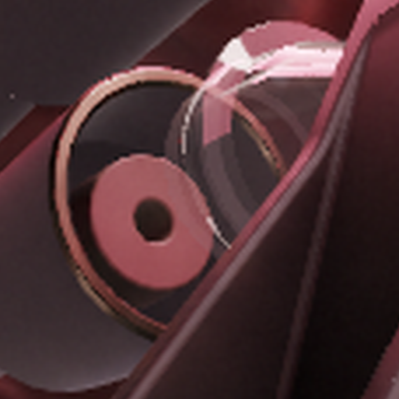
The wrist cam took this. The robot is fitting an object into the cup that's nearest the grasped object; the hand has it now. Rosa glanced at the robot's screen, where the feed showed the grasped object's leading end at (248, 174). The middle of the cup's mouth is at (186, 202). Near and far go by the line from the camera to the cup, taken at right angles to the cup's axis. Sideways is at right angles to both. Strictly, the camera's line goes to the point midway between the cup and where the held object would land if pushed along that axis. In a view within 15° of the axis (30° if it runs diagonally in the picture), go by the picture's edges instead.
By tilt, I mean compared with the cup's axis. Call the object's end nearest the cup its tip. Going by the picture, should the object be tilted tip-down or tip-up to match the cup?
tip-down
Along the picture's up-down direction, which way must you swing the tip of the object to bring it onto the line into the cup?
Downward
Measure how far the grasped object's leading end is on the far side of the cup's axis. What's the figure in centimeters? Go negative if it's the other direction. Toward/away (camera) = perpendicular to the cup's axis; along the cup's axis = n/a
0.5
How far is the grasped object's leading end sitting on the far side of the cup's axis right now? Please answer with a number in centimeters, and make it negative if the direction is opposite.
0.5
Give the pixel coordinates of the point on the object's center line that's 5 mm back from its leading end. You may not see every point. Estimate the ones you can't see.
(271, 164)
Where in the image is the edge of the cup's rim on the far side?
(270, 154)
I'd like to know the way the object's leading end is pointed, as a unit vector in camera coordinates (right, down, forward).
[-0.70, 0.30, 0.65]
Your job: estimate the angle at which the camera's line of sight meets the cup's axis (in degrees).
35.9
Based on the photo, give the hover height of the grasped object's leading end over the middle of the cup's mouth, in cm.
0.8
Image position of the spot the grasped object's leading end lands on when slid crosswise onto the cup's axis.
(217, 183)
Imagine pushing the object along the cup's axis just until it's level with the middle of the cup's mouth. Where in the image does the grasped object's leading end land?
(216, 192)
